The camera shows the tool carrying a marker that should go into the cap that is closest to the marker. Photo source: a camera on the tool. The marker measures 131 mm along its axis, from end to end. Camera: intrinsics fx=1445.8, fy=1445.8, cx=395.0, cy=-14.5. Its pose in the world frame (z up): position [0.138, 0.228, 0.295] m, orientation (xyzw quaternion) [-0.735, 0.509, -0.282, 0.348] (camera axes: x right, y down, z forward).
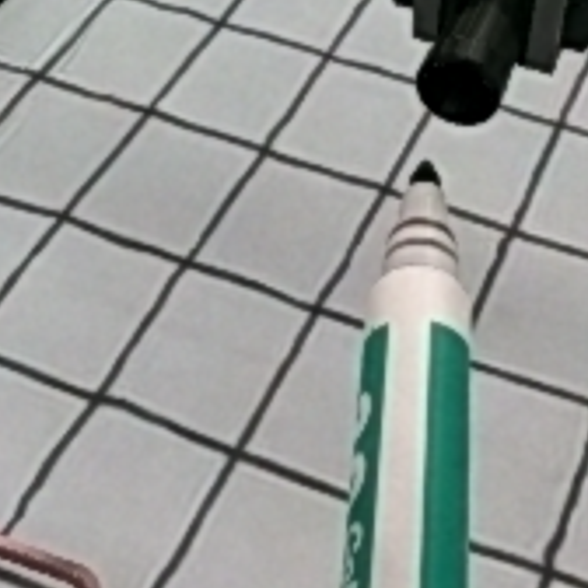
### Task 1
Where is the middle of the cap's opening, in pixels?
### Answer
(456, 92)
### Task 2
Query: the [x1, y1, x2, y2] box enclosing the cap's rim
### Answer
[422, 63, 491, 120]
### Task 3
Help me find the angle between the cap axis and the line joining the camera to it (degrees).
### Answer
41.6
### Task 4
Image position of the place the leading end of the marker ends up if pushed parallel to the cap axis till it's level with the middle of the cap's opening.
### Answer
(455, 101)
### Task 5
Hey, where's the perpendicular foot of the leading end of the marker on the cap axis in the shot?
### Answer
(427, 153)
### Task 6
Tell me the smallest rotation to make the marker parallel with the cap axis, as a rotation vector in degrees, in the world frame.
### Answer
[0, 1, -16]
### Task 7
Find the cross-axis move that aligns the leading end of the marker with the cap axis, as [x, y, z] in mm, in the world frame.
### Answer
[0.0, -0.1, 2.1]
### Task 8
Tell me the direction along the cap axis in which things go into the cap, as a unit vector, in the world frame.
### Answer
[1.00, 0.00, -0.01]
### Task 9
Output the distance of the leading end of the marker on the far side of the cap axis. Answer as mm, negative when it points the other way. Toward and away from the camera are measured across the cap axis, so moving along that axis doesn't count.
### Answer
2.1
